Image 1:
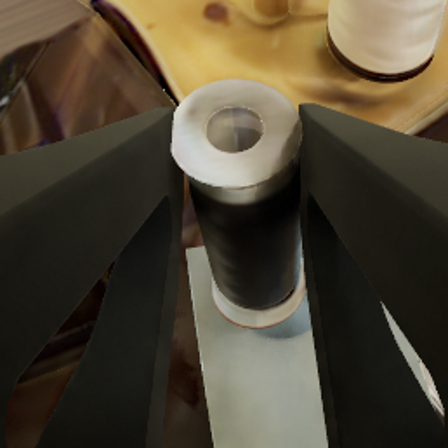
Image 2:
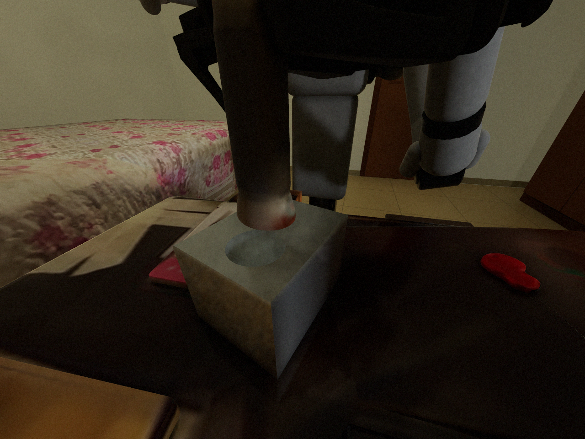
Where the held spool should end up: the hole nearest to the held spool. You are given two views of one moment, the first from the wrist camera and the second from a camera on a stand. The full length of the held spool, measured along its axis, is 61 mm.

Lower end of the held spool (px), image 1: (258,289)
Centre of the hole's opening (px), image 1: (280,295)
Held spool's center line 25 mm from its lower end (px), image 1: (249,244)
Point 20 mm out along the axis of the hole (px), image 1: (278,265)
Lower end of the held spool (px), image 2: (267,216)
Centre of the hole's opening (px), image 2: (255,246)
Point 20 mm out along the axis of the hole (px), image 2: (250,200)
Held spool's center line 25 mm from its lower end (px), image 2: (262,142)
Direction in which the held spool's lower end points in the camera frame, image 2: [0.00, 0.86, 0.50]
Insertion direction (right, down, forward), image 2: [0.00, 0.86, 0.51]
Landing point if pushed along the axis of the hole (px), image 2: (269,247)
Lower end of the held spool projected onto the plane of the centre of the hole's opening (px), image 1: (261,308)

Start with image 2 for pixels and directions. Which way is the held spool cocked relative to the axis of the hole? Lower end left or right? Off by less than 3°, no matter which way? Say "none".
none

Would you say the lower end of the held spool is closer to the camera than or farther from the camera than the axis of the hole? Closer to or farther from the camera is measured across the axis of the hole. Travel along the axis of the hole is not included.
Closer
